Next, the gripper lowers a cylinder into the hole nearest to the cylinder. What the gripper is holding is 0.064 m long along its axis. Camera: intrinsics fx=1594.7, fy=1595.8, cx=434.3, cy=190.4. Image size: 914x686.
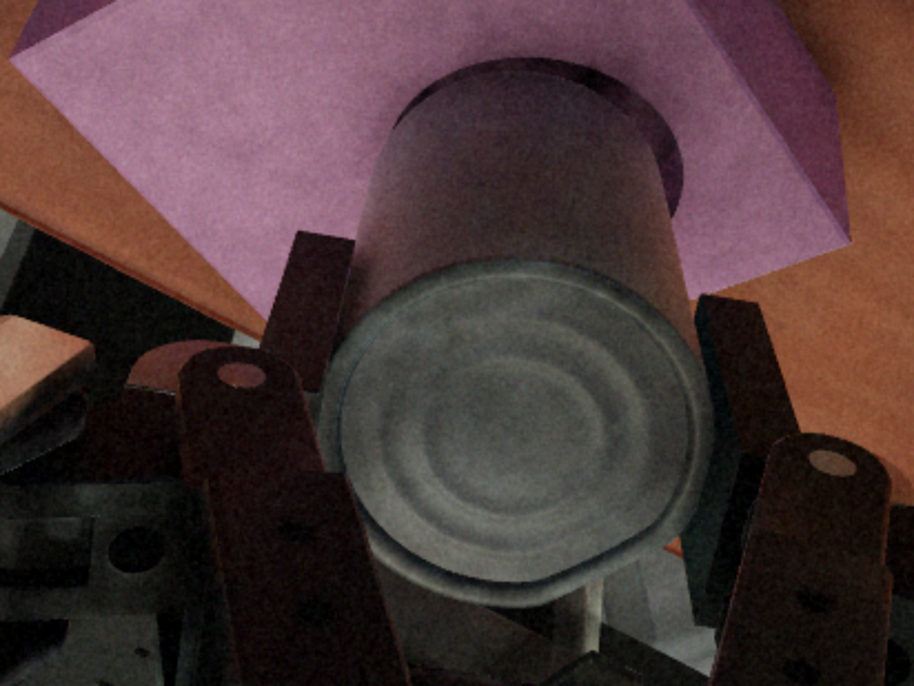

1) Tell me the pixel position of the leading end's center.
[515, 211]
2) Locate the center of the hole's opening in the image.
[533, 175]
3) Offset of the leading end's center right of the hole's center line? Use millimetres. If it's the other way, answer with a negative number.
-2
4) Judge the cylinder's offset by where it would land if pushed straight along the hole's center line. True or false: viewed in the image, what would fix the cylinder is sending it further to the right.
True
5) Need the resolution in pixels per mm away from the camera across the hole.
5.1
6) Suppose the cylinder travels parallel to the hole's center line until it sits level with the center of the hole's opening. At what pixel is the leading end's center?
[519, 174]
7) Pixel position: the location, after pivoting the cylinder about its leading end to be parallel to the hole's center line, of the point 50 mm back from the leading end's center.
[482, 493]
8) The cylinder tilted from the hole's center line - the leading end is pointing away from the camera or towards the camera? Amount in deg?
Away, 20 degrees
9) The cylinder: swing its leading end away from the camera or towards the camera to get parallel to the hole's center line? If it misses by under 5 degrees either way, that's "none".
Towards
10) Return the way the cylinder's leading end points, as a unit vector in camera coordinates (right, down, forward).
[0.05, -0.38, 0.92]
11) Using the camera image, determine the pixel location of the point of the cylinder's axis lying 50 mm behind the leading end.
[513, 380]
